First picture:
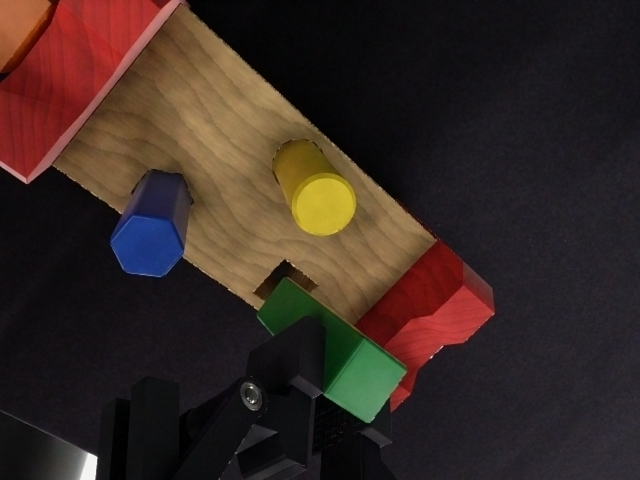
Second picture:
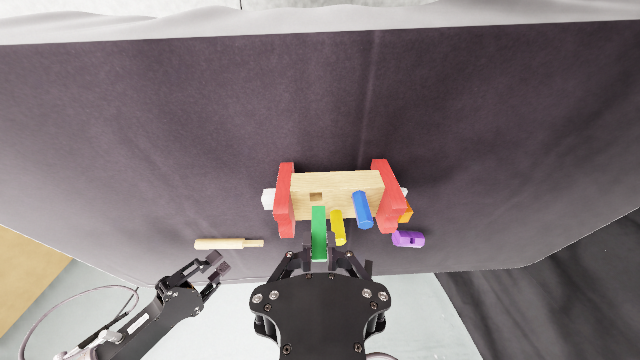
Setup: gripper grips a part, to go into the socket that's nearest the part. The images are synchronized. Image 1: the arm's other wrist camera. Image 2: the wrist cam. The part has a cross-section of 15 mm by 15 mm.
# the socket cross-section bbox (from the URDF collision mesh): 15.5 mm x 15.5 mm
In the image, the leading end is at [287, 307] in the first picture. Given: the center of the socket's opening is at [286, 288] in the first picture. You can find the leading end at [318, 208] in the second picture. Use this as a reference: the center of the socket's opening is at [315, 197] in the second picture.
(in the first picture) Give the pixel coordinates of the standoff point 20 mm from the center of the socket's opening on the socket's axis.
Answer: [294, 319]
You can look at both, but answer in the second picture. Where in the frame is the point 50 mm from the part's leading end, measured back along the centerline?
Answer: [319, 256]
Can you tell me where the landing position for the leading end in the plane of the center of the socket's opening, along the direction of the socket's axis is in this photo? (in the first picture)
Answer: [281, 284]
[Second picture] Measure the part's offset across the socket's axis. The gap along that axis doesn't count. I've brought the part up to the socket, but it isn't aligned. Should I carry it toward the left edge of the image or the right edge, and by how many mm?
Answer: The left edge, 2 mm
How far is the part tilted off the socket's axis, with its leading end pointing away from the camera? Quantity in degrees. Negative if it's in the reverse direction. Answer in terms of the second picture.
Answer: -16
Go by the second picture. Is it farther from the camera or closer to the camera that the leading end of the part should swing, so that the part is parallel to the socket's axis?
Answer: farther
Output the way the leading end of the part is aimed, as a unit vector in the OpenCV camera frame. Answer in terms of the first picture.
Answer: [-0.38, -0.18, 0.91]
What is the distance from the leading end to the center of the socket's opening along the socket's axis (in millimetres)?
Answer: 16 mm
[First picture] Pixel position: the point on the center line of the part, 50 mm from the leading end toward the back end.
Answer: [360, 374]
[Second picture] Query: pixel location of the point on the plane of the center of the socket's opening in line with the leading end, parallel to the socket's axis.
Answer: [318, 197]
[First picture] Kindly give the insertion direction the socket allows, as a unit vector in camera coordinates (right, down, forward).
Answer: [-0.18, -0.37, 0.91]
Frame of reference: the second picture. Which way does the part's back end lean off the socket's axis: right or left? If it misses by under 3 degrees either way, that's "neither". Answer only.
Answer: neither
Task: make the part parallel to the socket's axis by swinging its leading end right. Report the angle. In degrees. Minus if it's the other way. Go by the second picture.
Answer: -2
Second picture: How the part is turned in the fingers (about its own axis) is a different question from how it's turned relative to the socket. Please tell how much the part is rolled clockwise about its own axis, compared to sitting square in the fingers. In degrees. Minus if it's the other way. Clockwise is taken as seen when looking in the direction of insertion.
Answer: -2
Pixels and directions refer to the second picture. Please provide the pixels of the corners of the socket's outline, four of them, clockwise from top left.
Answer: [308, 192], [322, 192], [322, 201], [309, 201]
